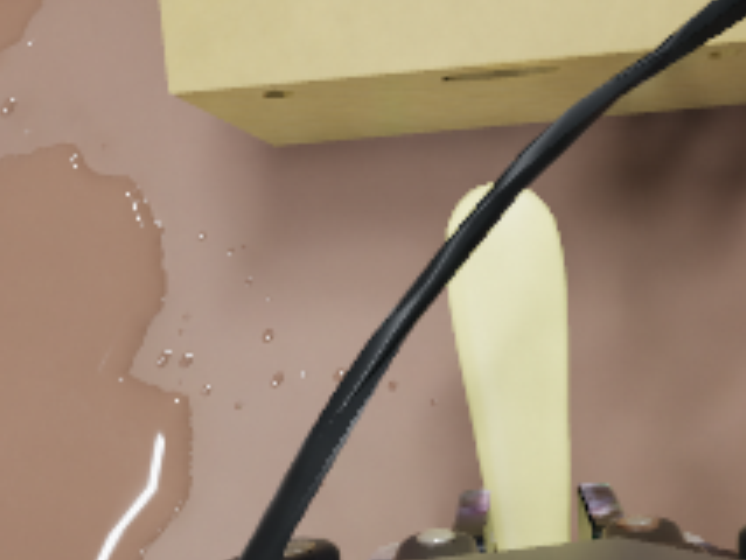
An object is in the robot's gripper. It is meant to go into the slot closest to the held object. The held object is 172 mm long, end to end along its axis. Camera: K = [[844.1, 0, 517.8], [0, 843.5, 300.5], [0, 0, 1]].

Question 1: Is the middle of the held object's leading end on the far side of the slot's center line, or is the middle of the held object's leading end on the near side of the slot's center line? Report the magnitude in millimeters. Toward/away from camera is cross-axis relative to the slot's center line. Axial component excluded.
Unclear from this view: somewhere between 14.0 mm to the near side and 1.0 mm to the near side. I'd look again from closer, or from another side.
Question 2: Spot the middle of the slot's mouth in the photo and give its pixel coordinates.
(500, 74)
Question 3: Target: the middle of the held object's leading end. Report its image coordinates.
(496, 182)
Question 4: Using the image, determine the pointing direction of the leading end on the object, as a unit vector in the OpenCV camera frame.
[-0.09, -1.00, -0.01]
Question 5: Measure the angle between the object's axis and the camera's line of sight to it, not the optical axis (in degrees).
82
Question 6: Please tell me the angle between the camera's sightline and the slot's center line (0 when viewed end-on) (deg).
77
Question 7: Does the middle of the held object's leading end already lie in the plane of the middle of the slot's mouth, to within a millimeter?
no
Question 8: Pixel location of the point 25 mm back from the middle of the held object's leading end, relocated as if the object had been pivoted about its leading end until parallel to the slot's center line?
(507, 310)
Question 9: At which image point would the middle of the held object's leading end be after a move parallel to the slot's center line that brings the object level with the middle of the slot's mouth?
(486, 69)
